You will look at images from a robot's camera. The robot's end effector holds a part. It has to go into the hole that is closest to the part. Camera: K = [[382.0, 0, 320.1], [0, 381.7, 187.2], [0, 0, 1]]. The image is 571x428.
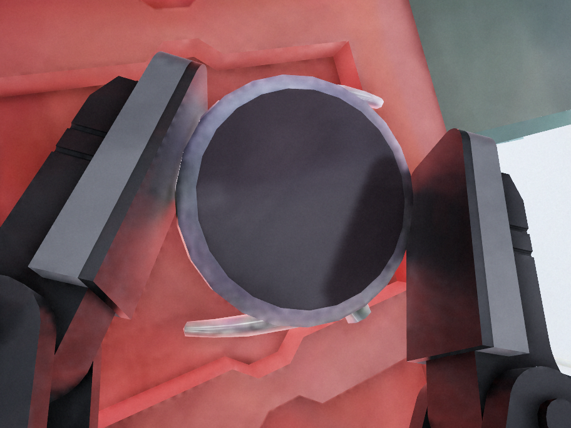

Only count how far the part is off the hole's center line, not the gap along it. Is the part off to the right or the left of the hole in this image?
The right
